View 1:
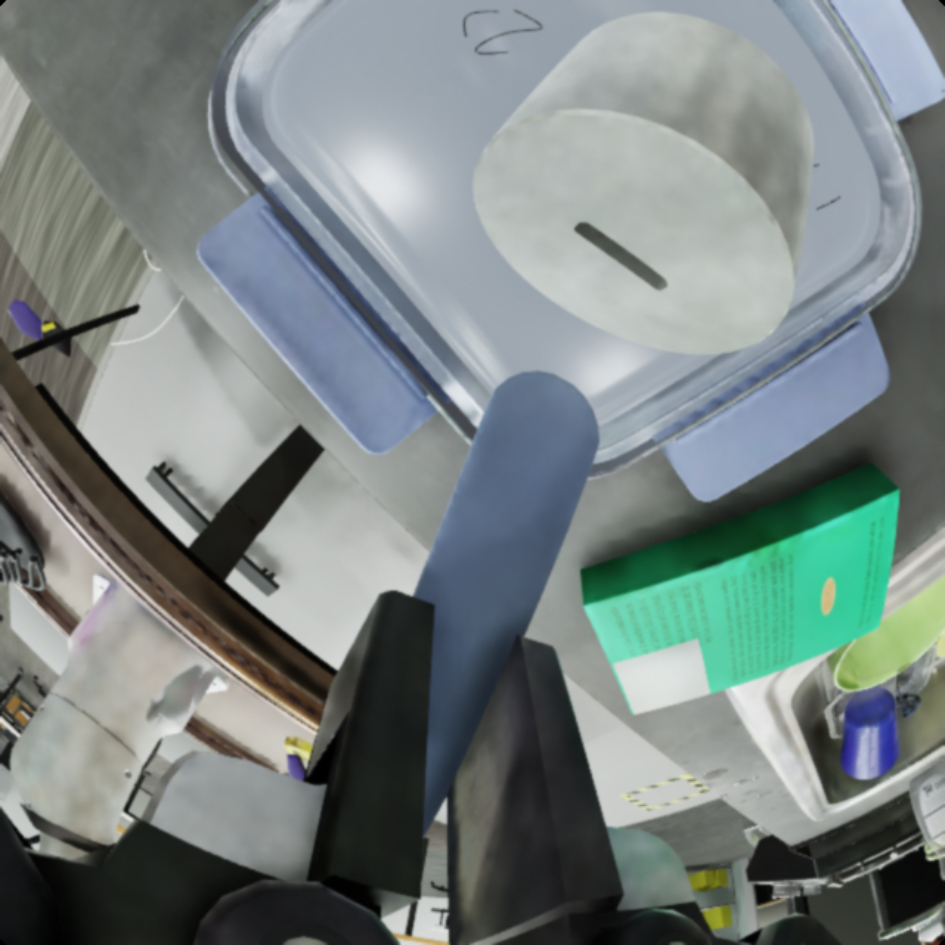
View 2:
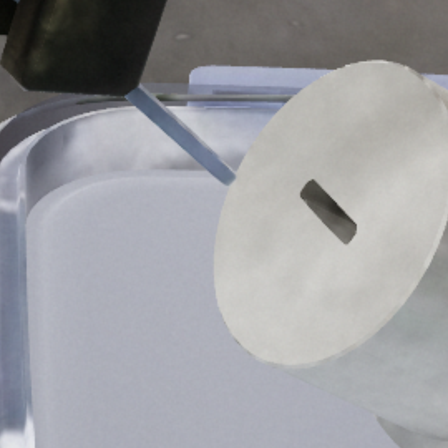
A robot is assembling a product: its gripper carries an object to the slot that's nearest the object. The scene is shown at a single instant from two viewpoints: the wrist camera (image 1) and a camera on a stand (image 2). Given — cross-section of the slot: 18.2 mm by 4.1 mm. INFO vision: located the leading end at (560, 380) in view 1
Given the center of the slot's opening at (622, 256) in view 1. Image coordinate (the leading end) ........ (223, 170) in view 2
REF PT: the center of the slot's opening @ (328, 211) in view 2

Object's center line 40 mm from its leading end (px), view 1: (459, 641)
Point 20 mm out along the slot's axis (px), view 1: (575, 352)
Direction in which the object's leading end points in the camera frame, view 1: [0.37, -0.90, 0.23]
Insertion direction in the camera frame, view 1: [0.47, -0.88, 0.08]
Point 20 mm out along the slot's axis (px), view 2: (246, 168)
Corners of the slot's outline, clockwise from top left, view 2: (311, 176), (360, 227), (346, 247), (297, 195)
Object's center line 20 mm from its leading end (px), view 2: (152, 112)
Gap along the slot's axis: 24 mm
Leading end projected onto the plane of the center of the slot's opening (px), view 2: (323, 222)
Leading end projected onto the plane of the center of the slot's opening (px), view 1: (619, 262)
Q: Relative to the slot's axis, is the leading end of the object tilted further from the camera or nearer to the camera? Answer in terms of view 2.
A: Further
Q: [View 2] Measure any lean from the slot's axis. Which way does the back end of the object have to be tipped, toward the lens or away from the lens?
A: Away from the lens
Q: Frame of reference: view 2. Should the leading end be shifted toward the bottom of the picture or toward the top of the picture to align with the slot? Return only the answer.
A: Up
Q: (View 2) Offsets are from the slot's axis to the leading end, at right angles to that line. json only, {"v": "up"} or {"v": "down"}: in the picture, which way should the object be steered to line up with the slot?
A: {"v": "up"}
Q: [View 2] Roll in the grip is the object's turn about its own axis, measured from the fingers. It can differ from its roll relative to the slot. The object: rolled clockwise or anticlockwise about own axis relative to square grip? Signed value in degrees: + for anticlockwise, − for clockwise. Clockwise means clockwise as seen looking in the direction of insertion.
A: 1
